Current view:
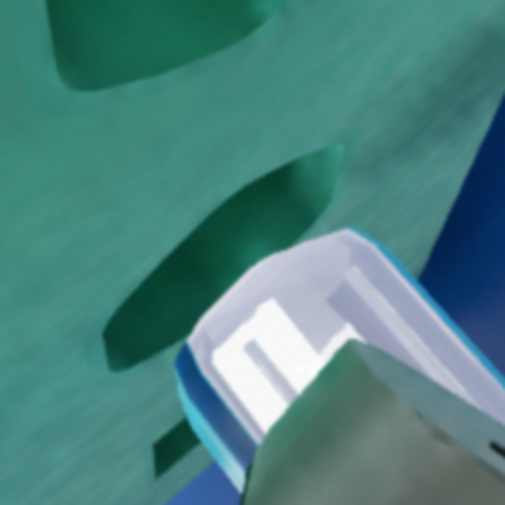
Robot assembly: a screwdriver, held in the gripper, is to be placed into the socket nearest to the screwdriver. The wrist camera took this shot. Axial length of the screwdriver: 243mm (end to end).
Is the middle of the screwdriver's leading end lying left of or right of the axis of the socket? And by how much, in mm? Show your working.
Leading end at (255, 296), socket at (227, 259)
Gap along the axis ≈ 4.4 mm
Pushed straight in, it lands at (224, 261)
Its miss has a component of 3.7 px left
Scale that way ≈ 11.18 px/mm
Offset = 3.7 / 11.18 = 0.3 mm
Answer: Left, 0.3 mm
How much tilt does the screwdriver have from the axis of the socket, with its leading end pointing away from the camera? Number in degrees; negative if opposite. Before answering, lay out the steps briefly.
Leading end at (255, 296)
10 mm back along its center line: (326, 382)
If it were straight, that would be at (330, 381)
The difference has a component of 1.6 px closer to the camera
At about 1.65 px/mm, that's 1.6 / 1.65 = 1.0 mm
Its rear end leans asin(1.0 / 10) = 6° that way, so its leading end points farther from the camera
Answer: 6
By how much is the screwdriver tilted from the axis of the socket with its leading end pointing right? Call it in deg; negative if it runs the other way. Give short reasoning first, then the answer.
Leading end at (255, 296)
10 mm back along its center line: (326, 382)
If it were straight, that would be at (330, 381)
The difference has a component of 3.6 px left
At about 11.72 px/mm, that's 3.6 / 11.72 = 0.3 mm
Its rear end leans asin(0.3 / 10) = 2° that way, so its leading end points right
Answer: 2
